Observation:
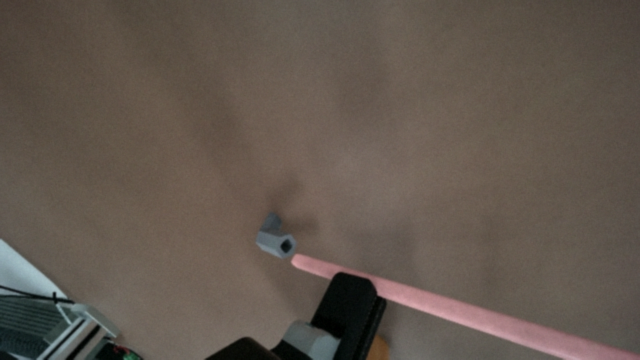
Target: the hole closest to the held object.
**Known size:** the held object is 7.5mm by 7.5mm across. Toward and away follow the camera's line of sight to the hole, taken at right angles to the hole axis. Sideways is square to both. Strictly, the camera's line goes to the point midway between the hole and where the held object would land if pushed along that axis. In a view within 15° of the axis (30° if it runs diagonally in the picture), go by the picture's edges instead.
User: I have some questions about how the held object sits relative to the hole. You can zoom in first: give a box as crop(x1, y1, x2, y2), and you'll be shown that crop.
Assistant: crop(250, 220, 350, 320)
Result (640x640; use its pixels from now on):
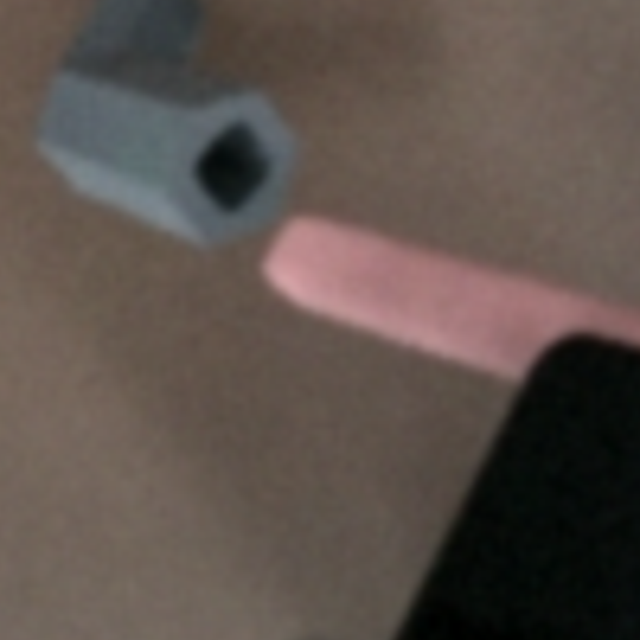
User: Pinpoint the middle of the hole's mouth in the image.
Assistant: (234, 166)
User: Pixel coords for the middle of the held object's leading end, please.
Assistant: (290, 255)
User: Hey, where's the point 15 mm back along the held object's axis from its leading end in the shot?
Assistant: (391, 287)
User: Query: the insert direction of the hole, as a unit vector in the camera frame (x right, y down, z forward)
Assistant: [-0.62, 0.02, 0.79]
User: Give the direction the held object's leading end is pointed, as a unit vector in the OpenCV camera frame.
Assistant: [-0.69, 0.03, 0.72]
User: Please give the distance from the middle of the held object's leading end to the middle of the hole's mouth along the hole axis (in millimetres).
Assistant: 18.6
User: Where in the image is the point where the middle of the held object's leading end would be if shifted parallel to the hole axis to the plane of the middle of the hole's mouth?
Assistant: (197, 216)
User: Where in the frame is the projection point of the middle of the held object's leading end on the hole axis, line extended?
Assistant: (328, 201)
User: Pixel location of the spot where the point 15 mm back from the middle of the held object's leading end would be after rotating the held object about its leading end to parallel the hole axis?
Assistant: (378, 293)
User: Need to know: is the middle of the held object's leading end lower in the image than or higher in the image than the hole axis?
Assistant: Lower
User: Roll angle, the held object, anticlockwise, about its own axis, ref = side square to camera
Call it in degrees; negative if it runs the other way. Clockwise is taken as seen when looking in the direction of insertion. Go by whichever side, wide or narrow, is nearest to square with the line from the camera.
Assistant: -17.4
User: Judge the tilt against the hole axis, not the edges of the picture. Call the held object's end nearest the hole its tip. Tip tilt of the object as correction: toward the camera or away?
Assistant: As correction, the tip should be tilted 4.7° away from the camera.
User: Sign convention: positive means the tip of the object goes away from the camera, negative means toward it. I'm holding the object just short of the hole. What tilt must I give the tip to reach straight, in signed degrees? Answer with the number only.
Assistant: 4.7
